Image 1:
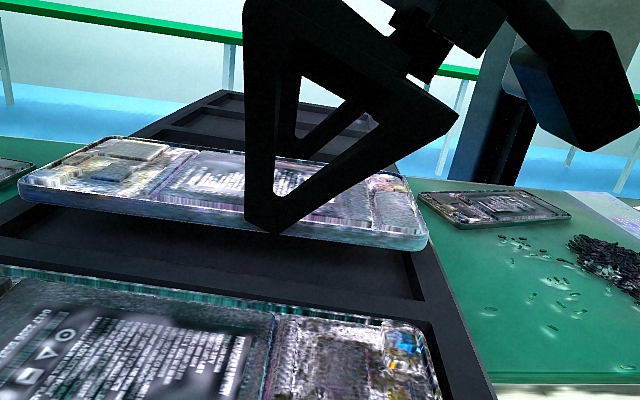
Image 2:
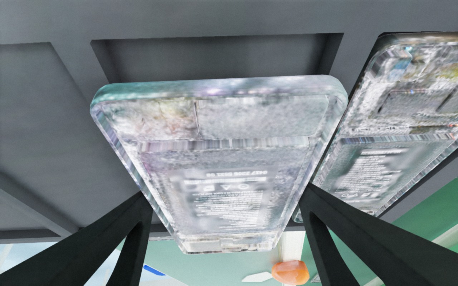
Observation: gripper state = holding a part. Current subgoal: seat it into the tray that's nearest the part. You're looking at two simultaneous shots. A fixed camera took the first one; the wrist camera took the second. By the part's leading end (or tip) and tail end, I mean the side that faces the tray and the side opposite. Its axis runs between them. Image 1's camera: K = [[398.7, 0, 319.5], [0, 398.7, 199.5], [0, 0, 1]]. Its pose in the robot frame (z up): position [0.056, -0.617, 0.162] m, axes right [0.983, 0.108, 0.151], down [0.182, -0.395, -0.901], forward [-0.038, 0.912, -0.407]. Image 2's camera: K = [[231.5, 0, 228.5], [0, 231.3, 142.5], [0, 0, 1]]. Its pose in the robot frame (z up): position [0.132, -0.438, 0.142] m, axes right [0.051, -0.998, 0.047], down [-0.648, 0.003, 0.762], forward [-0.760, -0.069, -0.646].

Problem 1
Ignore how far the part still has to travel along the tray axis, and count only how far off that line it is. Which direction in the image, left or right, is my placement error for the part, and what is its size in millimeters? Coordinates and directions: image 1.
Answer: Right, 3.4 mm
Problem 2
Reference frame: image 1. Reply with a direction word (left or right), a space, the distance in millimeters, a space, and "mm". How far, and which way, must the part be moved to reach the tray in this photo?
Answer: left 3.4 mm
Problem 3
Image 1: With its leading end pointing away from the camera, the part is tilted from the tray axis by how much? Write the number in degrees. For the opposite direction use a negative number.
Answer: -0.4
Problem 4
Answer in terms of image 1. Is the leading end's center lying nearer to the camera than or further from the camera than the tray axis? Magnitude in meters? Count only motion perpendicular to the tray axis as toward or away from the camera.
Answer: nearer, 0.0014 m
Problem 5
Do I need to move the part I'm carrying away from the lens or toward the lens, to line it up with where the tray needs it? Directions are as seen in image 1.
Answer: I need to move it away from the lens.
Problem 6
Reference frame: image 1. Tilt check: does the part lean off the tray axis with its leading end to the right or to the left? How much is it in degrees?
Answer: right, 1.5°
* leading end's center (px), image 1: [242, 191]
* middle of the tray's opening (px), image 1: [232, 222]
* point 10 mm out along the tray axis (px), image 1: [233, 204]
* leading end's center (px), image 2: [226, 201]
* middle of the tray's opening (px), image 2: [224, 177]
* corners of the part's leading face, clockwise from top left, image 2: [86, 82], [348, 71], [272, 241], [184, 245]
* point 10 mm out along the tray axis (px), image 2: [224, 191]
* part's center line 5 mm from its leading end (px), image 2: [226, 209]
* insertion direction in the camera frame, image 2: [-0.05, -0.76, 0.65]
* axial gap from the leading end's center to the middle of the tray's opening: 0.0181 m
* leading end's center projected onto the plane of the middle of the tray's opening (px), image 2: [225, 174]
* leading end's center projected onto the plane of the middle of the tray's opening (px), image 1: [239, 224]
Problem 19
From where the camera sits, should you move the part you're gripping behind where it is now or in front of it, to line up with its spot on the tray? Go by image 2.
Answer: Behind
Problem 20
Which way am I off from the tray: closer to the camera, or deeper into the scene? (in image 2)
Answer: Closer to the camera.
